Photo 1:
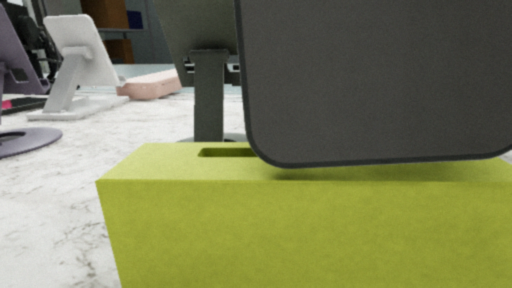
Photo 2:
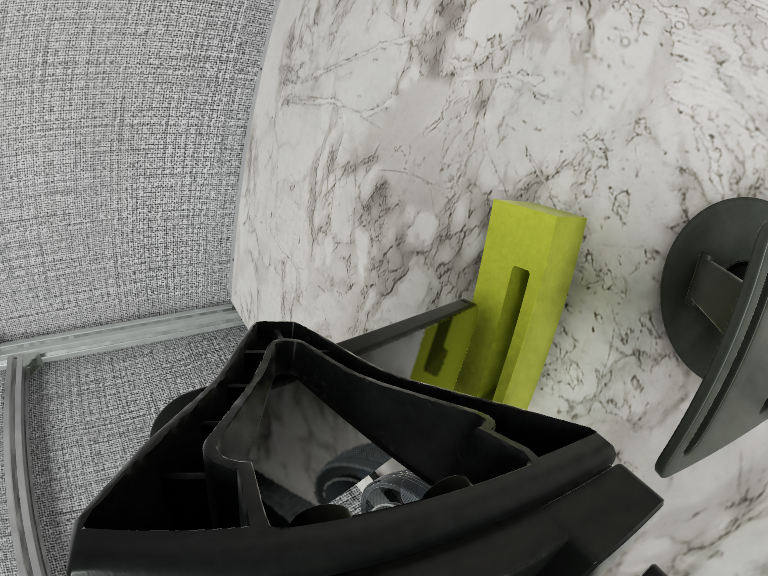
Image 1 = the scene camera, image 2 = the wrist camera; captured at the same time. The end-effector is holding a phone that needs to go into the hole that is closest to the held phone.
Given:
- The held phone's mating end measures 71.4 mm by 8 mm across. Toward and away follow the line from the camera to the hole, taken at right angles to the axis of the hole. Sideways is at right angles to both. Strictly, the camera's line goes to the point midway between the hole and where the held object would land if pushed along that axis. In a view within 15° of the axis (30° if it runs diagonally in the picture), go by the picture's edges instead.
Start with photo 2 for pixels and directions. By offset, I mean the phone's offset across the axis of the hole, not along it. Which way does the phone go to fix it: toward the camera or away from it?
Toward the camera, 27.0 mm.
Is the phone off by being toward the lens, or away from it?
Away from the lens, 27.0 mm.
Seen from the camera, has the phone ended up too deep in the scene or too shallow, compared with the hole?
Too deep
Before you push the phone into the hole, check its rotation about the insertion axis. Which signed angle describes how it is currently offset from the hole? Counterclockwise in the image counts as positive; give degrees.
-3°
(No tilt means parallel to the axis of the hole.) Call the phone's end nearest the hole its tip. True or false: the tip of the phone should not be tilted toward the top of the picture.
True
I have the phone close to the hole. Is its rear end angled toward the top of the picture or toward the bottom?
Bottom
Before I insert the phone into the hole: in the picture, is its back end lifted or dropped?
Dropped
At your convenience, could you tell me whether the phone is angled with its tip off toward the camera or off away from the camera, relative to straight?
Away
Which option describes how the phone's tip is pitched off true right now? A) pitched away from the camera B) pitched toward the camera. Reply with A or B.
A
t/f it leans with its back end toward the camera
true
